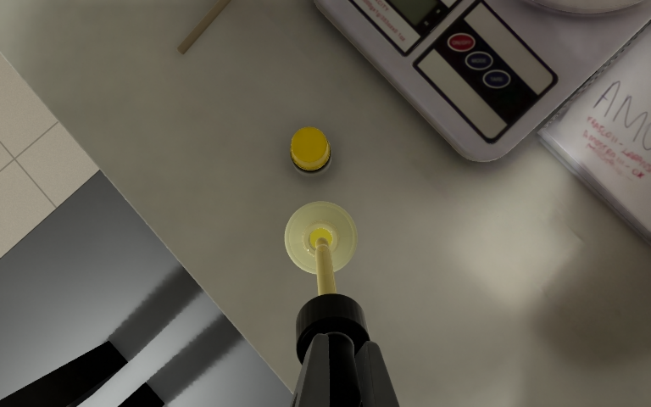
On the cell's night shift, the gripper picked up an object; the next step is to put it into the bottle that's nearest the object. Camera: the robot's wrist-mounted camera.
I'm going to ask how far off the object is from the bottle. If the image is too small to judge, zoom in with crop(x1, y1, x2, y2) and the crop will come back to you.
crop(260, 190, 360, 290)
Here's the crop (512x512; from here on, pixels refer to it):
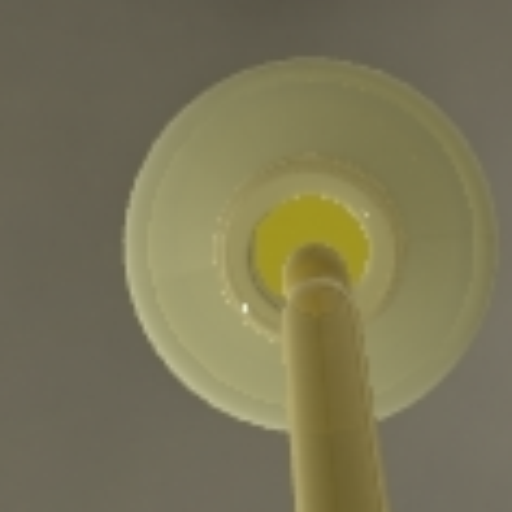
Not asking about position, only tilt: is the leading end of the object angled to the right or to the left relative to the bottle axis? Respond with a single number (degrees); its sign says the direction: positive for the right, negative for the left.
-3
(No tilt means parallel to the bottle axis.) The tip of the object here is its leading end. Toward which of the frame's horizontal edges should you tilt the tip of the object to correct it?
Toward the bottom edge
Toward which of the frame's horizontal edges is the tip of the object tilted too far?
Toward the top edge
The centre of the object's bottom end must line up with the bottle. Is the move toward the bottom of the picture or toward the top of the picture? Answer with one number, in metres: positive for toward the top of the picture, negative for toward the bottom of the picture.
0.000
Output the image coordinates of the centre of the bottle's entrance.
(309, 255)
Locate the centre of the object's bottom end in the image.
(314, 264)
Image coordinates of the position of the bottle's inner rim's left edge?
(249, 255)
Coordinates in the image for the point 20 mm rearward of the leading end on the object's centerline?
(326, 372)
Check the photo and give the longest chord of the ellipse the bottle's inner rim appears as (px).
119
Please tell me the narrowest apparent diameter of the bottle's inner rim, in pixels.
117
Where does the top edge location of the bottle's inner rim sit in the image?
(309, 195)
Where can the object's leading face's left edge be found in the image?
(282, 264)
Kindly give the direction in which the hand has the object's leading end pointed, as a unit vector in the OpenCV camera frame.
[-0.06, -0.36, 0.93]
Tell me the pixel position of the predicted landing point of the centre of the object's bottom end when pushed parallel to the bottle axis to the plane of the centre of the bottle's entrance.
(315, 257)
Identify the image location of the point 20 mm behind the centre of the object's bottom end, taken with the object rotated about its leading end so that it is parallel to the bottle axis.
(312, 274)
